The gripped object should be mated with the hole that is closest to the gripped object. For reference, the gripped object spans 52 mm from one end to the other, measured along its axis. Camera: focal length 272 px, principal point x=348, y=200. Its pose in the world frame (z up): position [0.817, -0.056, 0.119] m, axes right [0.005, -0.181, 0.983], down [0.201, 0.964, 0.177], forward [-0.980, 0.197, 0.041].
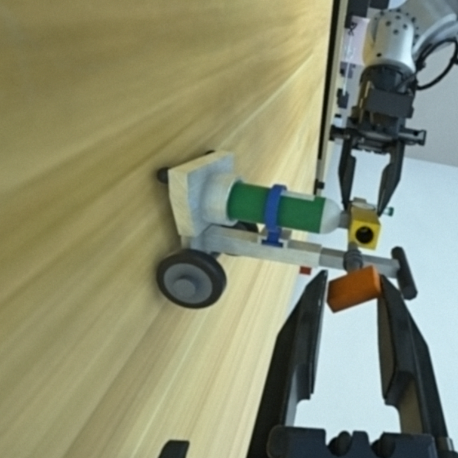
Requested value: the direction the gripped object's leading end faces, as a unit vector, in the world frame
[-0.98, -0.18, -0.02]
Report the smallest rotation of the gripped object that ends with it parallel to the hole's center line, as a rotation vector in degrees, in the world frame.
[0, 2, -11]
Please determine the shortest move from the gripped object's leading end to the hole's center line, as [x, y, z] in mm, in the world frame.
[0.1, -1.6, 8.2]
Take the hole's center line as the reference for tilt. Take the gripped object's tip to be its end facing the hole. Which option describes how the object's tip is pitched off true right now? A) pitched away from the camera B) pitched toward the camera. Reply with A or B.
B
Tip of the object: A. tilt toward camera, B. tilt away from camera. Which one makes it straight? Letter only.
B
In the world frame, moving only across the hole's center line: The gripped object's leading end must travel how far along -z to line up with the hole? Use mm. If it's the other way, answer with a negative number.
-8.2
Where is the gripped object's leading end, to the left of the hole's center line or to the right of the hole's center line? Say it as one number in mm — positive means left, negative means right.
8.3
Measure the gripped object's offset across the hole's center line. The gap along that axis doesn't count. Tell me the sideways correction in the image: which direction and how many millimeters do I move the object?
Right, 8.3 mm
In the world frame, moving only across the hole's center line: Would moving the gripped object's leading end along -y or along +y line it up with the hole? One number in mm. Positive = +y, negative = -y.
-1.6
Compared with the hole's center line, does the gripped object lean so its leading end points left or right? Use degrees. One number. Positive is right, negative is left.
1
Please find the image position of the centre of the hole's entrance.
x=364, y=235
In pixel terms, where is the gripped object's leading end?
x=352, y=242
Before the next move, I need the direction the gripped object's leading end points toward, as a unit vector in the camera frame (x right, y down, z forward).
[0.01, -0.38, 0.93]
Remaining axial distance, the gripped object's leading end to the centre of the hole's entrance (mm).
13.5 mm
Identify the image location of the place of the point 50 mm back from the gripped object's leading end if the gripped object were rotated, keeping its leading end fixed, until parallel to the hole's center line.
x=353, y=279
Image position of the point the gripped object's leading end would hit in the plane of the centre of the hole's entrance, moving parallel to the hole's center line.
x=352, y=235
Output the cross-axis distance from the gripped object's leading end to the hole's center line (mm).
8.4 mm
